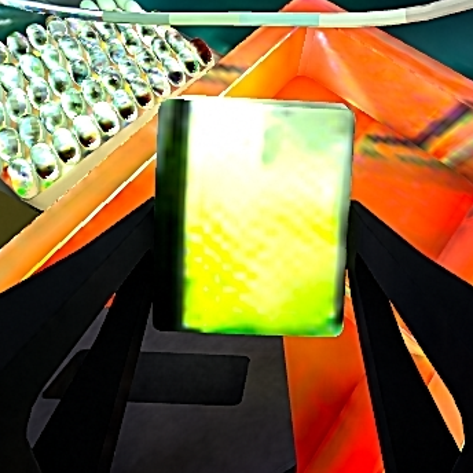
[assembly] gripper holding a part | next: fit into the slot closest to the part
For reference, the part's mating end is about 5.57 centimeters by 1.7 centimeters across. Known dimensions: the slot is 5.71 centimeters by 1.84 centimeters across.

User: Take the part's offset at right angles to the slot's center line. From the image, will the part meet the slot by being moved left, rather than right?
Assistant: Yes
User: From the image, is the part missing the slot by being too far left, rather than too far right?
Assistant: No
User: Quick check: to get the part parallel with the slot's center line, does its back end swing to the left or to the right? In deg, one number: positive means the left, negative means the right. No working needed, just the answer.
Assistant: -1
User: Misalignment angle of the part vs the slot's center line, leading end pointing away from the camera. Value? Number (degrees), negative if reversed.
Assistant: 1
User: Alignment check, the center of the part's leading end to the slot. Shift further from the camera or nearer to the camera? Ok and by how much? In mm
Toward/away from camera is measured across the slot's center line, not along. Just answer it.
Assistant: 3.5 mm further
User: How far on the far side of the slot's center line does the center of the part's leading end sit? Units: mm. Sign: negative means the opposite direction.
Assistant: -3.5
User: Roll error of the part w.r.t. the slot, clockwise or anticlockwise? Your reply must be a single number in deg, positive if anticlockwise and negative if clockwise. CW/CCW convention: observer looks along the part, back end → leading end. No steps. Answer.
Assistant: 0
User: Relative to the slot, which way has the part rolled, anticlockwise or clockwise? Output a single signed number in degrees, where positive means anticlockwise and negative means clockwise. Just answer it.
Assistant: 0
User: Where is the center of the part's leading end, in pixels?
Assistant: [251, 316]
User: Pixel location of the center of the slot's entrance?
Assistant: [154, 375]
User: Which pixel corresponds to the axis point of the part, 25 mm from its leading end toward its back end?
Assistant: [256, 234]
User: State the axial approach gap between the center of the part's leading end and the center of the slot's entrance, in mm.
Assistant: 20.1
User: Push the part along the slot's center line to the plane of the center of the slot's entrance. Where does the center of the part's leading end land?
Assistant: [247, 381]
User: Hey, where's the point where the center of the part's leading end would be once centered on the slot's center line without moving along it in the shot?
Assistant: [157, 309]
